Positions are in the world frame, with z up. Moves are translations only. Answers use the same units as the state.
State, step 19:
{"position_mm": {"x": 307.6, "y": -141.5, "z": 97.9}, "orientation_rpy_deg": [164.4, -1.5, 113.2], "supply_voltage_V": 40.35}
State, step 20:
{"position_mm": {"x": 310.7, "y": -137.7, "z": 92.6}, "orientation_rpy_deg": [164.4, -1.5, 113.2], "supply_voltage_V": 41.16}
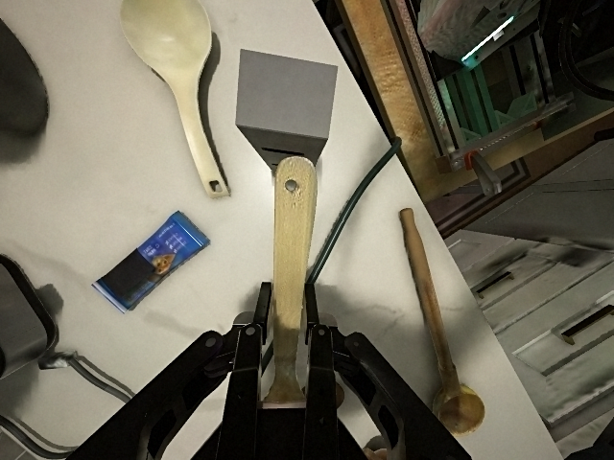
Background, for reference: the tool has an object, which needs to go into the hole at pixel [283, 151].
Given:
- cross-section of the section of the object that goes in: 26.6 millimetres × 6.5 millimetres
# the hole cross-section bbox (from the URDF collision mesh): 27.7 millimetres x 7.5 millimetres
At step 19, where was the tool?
{"x": 307.6, "y": -141.5, "z": 97.9}
